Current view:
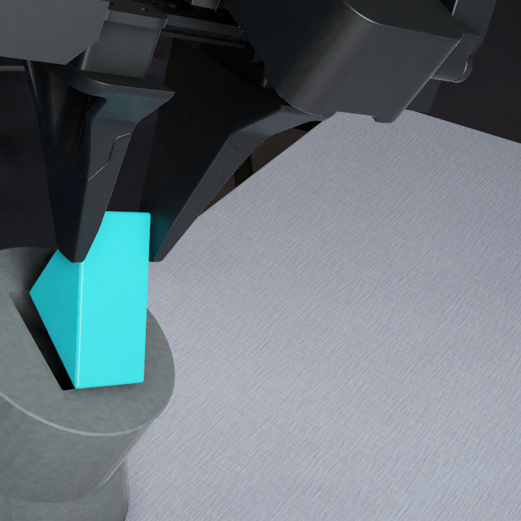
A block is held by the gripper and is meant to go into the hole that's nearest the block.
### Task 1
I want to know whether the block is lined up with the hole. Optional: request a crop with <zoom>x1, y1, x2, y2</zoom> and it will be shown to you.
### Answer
<zoom>0, 190, 270, 460</zoom>
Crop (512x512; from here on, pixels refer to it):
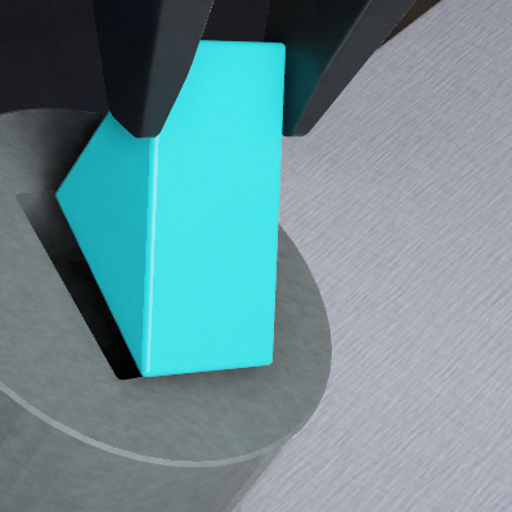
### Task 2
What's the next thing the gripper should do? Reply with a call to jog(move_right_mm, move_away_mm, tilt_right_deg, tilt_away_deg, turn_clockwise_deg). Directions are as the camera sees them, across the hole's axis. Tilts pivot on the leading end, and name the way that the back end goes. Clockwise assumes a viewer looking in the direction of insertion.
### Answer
jog(-4.8, 0.3, -1, 0, -4)
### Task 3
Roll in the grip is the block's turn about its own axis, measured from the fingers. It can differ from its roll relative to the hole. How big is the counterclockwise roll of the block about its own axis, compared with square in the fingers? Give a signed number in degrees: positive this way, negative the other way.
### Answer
1
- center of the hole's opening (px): (131, 276)
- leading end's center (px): (161, 280)
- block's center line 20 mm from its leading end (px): (213, 210)
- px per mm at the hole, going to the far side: 3.7
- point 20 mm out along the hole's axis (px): (180, 204)
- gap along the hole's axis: 3.2 mm
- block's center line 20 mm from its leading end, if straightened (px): (211, 209)
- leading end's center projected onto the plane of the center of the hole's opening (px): (153, 291)
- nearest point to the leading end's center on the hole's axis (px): (139, 264)
